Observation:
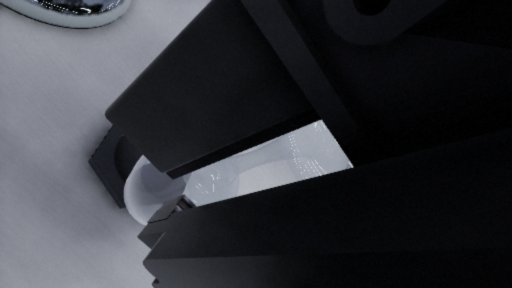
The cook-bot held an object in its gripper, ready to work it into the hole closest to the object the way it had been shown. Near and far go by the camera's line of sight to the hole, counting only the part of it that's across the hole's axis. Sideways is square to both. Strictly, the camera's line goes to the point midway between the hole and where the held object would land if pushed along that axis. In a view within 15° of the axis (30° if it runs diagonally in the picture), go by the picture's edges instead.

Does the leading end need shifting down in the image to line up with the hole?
No
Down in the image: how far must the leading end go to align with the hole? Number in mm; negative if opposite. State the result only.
-33
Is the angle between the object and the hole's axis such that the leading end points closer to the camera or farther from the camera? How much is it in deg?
0 deg
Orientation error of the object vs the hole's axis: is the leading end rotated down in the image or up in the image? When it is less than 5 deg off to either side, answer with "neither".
neither
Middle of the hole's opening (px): (151, 158)
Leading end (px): (158, 192)
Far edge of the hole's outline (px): (179, 145)
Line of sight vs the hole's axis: 24 deg
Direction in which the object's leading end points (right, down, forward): [-0.65, 0.26, 0.72]
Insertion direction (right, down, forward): [-0.64, 0.27, 0.72]
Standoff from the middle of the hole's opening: 4 mm
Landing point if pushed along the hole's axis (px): (156, 193)
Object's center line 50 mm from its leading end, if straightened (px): (182, 184)
